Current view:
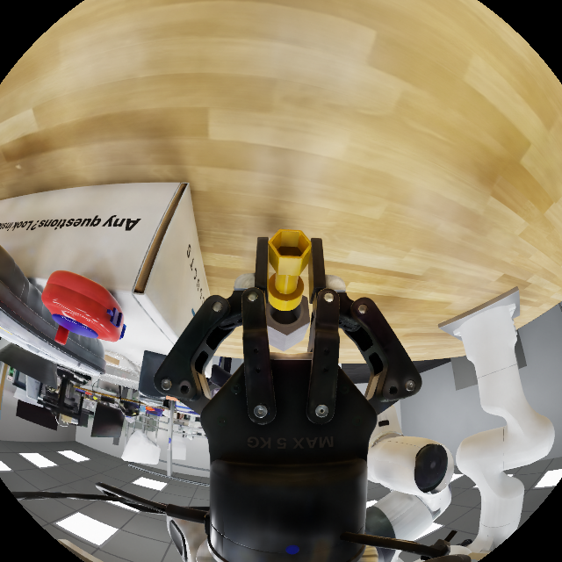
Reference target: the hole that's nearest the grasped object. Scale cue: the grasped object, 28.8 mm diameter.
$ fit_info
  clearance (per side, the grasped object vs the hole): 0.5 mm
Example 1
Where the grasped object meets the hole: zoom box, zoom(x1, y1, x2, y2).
zoom(210, 200, 340, 330)
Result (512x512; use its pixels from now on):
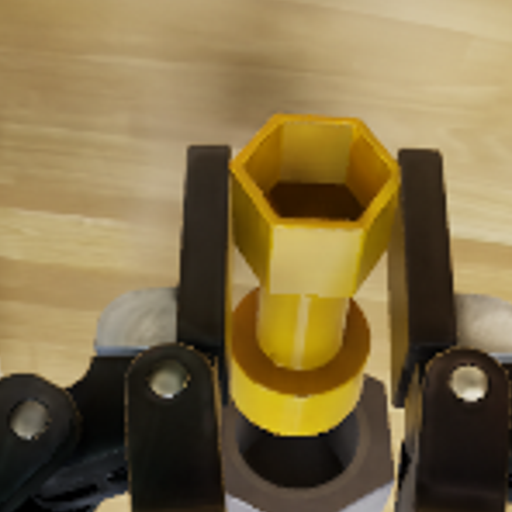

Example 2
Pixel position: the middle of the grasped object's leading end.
(294, 377)

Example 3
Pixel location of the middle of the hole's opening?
(297, 431)

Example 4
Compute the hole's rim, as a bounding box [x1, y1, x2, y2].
[235, 377, 359, 489]

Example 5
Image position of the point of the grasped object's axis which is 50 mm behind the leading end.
(311, 228)

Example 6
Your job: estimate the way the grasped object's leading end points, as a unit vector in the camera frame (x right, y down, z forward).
[-0.04, 0.56, 0.83]

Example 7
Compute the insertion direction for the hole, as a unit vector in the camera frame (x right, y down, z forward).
[-0.04, 0.53, 0.85]

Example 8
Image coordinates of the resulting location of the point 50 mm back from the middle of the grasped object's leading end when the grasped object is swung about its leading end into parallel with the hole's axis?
(311, 235)

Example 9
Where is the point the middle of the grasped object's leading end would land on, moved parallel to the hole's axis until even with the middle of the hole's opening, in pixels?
(288, 432)
